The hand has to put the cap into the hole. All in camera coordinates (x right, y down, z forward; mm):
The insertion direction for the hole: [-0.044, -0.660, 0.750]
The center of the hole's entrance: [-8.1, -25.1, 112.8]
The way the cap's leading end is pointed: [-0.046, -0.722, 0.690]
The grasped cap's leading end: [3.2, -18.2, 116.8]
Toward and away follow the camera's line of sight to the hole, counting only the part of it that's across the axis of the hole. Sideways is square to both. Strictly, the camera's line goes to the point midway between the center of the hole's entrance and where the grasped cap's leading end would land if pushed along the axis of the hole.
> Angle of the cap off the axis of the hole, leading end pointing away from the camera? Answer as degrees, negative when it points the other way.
-5
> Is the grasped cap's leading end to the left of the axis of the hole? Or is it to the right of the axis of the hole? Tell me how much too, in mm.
Right, 10.9 mm
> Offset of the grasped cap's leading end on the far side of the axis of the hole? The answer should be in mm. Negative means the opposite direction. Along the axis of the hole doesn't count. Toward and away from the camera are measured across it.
8.1
